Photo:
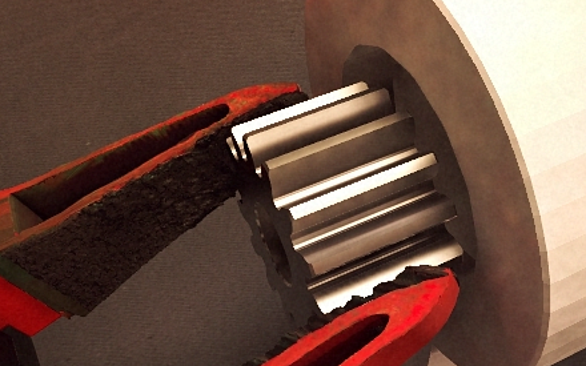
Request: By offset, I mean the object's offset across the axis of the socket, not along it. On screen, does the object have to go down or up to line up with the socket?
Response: Up
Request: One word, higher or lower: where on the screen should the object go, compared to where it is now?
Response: higher
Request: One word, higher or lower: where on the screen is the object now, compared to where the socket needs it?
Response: lower
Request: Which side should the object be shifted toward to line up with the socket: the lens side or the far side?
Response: the lens side
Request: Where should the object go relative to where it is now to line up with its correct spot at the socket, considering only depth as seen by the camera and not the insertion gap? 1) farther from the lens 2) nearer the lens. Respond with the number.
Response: 2
